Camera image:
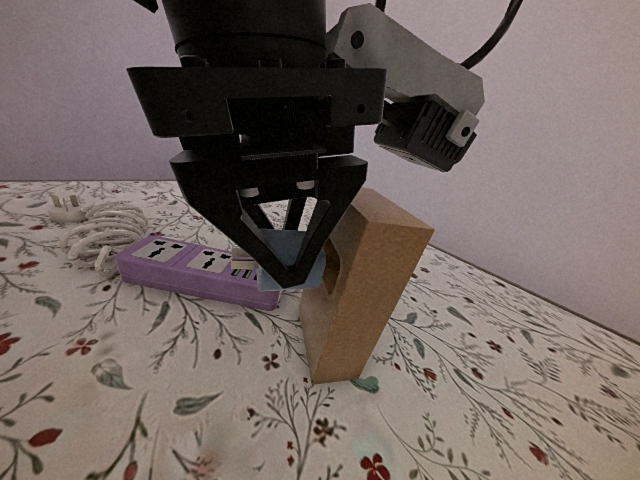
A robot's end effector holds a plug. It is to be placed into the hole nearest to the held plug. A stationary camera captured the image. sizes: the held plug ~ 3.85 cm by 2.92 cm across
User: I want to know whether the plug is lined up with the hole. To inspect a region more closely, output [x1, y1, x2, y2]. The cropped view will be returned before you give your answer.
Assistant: [210, 170, 370, 330]
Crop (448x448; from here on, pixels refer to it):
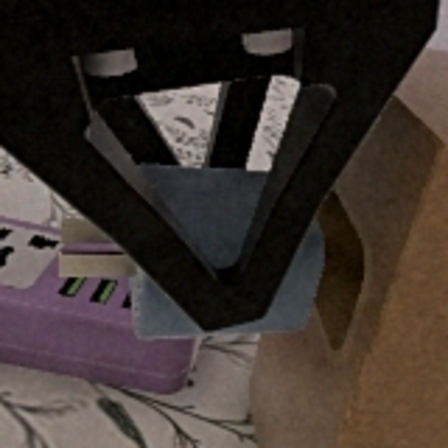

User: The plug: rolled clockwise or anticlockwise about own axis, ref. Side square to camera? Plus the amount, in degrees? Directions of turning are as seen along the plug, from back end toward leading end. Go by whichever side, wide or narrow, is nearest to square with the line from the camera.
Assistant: 35° clockwise

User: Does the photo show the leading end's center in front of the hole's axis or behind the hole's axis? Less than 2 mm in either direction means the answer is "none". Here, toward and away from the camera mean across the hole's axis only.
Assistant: Behind

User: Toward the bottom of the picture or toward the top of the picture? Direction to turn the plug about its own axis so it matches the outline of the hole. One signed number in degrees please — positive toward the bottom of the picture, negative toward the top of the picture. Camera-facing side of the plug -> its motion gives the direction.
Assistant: -1

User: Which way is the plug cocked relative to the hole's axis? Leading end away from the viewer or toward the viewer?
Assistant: Away

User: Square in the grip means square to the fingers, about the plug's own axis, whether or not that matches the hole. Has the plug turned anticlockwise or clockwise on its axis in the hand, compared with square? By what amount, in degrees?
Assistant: 0°

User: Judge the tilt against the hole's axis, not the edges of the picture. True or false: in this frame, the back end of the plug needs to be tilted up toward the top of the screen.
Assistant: True

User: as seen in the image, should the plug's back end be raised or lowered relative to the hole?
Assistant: it should be raised.

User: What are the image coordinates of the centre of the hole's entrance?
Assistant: (330, 262)

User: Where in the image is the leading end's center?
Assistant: (294, 247)

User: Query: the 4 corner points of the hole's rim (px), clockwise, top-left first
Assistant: (325, 172), (370, 258), (337, 365), (301, 265)

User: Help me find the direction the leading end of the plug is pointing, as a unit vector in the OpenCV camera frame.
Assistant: [0.93, 0.04, 0.37]

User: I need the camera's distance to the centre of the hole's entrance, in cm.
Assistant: 14.6 cm

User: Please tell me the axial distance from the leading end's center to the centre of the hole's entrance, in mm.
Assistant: 7.7

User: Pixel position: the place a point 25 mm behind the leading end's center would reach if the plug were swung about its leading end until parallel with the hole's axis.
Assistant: (195, 241)

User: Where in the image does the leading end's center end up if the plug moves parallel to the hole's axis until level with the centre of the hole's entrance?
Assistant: (323, 249)
